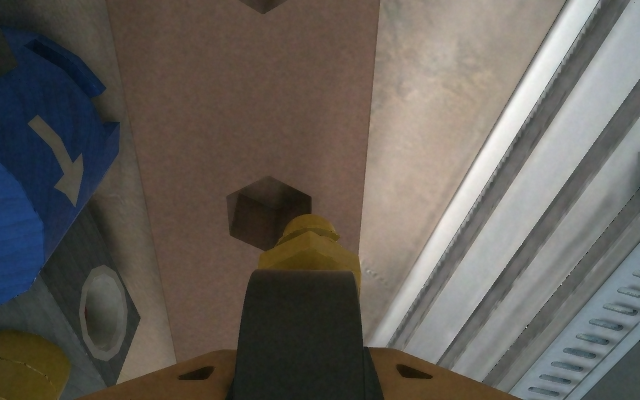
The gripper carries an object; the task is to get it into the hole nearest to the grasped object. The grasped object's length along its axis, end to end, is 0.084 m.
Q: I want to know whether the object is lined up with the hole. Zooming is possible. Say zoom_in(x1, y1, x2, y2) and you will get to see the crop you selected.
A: zoom_in(90, 10, 480, 400)
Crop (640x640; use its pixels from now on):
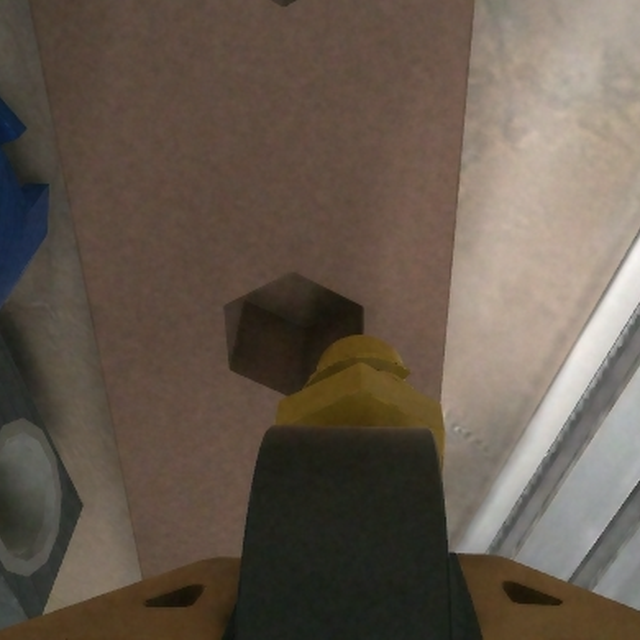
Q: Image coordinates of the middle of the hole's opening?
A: (295,339)
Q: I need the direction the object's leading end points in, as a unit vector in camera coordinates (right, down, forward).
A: [-0.01, -0.45, 0.89]
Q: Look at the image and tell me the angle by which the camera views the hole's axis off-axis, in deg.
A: 35 degrees
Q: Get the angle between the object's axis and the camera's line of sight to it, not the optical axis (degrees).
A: 31 degrees
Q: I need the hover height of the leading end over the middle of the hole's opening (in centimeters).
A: 1.18 cm
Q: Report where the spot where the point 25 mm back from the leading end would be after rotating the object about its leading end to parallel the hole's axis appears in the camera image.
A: (361,469)
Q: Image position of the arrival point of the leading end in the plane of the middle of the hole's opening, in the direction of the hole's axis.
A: (360,329)
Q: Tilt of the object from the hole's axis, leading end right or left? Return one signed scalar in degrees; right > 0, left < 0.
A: 1
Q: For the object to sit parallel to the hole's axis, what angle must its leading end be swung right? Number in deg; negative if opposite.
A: -1
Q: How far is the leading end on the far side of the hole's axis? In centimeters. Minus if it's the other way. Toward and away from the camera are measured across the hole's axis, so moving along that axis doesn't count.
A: -0.30
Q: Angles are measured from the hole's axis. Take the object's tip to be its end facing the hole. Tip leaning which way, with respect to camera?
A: Away from the camera.
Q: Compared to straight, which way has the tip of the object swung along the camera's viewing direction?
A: Away from the camera
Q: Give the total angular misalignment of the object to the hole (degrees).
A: 6 degrees
